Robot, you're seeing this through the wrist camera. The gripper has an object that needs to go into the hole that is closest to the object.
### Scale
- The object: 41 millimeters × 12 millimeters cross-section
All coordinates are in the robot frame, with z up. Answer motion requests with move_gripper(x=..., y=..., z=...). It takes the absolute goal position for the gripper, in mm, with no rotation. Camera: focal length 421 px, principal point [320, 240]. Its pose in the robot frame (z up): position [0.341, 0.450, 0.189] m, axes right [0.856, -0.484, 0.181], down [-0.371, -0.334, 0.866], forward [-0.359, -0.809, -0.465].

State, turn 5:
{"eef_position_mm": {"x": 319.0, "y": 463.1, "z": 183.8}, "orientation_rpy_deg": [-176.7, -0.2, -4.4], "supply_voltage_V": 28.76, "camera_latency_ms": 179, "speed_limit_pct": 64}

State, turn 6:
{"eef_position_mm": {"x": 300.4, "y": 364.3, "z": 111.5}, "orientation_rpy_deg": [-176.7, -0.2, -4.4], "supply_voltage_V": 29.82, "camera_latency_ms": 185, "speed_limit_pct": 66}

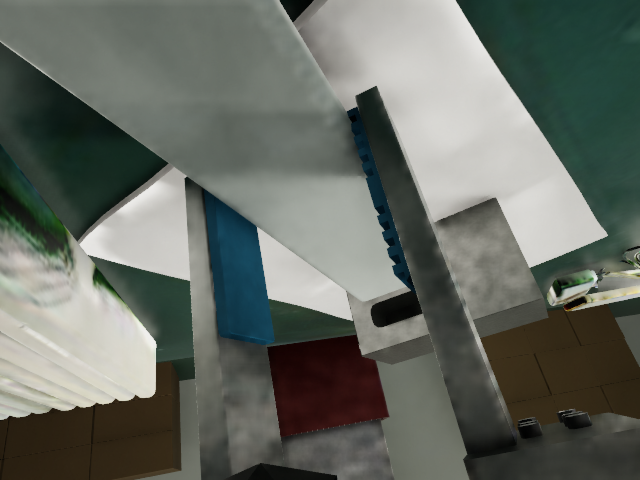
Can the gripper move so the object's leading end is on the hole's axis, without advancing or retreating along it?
move_gripper(x=298.1, y=364.3, z=119.5)
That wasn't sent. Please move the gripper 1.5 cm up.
move_gripper(x=300.4, y=364.3, z=126.5)
